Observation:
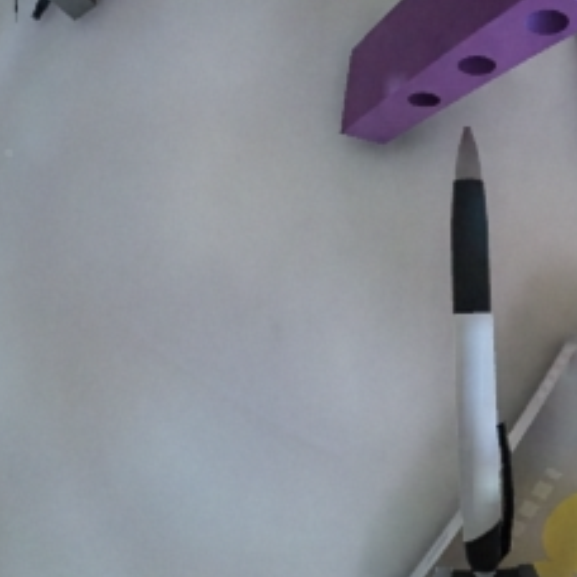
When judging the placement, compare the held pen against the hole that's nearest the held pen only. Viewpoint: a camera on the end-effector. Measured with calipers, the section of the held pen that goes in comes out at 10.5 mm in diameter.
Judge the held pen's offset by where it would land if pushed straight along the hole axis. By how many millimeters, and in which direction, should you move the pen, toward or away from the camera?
5 mm toward the camera
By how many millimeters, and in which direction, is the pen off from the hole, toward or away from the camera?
5 mm away from the camera
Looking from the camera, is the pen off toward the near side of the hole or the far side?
Far side
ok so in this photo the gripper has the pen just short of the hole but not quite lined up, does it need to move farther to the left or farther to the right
farther to the right
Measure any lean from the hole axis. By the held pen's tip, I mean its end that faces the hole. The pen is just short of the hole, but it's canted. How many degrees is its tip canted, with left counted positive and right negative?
+2°
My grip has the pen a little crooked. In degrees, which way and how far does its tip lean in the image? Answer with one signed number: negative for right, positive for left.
2°
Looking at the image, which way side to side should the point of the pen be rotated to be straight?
Right
